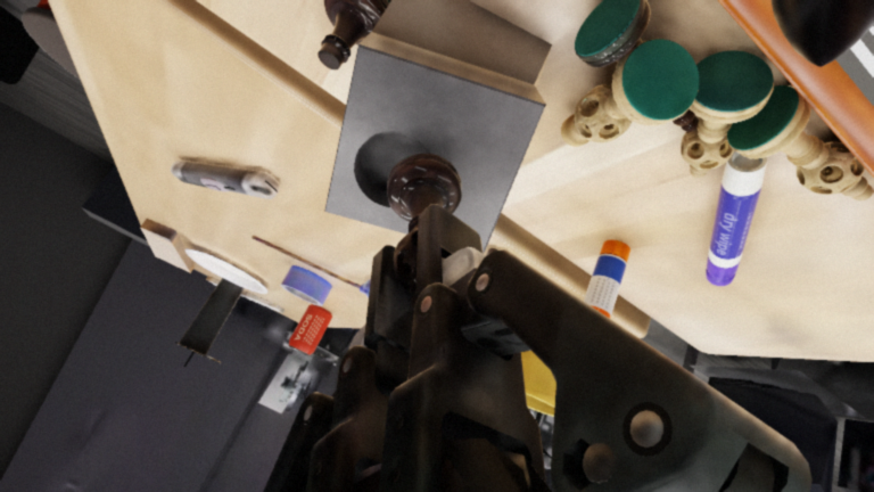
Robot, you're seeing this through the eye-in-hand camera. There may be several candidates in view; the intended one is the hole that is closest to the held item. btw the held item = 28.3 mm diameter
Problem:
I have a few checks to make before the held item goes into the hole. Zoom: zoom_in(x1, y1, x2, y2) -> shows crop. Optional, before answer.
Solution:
zoom_in(340, 90, 580, 330)
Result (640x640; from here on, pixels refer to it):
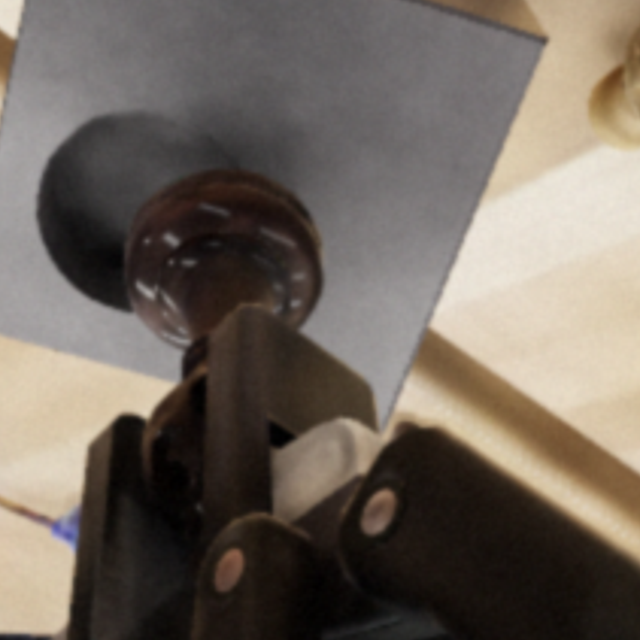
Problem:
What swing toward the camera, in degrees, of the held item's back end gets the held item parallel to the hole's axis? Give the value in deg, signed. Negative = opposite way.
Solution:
+9
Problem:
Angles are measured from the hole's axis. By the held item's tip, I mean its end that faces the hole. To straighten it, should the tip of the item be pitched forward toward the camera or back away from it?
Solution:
The tip should be pitched back away from the camera.
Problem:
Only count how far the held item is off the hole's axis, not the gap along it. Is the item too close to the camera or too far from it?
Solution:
Too close
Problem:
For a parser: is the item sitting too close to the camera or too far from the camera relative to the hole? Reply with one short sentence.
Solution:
It is too close to the camera.
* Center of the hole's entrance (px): [144, 217]
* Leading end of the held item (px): [223, 251]
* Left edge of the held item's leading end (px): [124, 235]
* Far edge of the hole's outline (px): [126, 314]
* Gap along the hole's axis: 13 mm
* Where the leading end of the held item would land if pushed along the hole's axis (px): [227, 217]
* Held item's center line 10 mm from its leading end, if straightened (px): [219, 280]
